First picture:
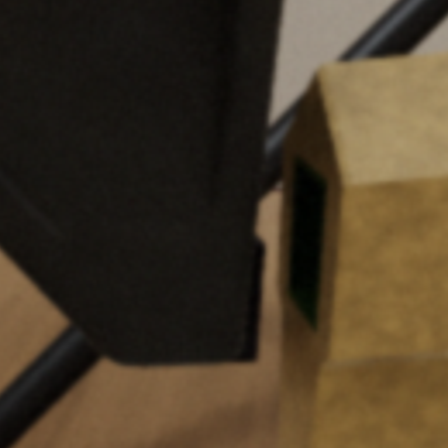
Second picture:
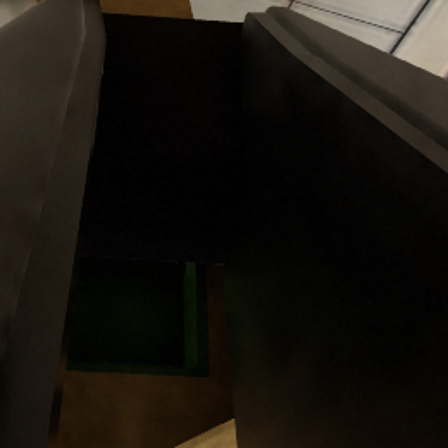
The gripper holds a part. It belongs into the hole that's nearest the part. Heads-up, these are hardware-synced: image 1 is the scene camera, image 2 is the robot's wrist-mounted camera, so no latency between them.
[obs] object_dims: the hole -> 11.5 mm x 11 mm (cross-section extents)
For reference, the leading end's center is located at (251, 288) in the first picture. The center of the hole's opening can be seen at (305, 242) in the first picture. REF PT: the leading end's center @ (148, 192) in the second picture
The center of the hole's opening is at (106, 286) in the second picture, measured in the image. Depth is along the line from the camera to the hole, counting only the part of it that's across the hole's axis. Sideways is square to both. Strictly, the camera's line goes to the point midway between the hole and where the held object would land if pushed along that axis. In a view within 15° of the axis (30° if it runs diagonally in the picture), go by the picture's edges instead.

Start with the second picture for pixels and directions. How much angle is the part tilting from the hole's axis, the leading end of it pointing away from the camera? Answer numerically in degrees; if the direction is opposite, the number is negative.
2
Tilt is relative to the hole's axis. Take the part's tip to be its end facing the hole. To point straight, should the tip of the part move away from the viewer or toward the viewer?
toward
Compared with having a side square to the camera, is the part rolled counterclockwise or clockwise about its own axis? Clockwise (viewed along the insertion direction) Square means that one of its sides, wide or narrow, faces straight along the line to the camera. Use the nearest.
counterclockwise
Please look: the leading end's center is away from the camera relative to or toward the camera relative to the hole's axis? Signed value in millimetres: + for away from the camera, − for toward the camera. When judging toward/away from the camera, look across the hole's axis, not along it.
4.5
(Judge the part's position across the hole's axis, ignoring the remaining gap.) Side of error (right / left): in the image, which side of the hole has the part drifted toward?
Right
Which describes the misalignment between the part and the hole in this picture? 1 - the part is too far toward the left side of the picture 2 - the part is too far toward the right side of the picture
2
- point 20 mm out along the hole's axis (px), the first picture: (87, 262)
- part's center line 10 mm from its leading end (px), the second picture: (165, 93)
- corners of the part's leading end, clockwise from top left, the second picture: (68, 123), (229, 134), (235, 266), (60, 256)
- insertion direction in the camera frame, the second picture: [-0.11, 0.74, 0.67]
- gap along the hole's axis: 4.4 mm
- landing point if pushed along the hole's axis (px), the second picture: (142, 233)
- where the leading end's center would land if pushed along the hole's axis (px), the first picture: (297, 284)
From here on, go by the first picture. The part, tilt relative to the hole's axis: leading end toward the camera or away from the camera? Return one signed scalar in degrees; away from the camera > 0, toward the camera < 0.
0
